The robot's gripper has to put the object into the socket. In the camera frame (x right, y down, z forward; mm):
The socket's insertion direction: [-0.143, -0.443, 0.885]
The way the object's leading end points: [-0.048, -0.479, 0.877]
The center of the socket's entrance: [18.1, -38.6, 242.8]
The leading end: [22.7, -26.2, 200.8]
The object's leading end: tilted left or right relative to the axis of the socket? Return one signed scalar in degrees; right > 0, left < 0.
+5
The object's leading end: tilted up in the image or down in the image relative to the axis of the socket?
Up
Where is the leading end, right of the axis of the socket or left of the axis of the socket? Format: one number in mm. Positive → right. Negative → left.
-1.7
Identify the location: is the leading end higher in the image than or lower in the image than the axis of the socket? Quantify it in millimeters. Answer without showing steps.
Higher, 7.7 mm
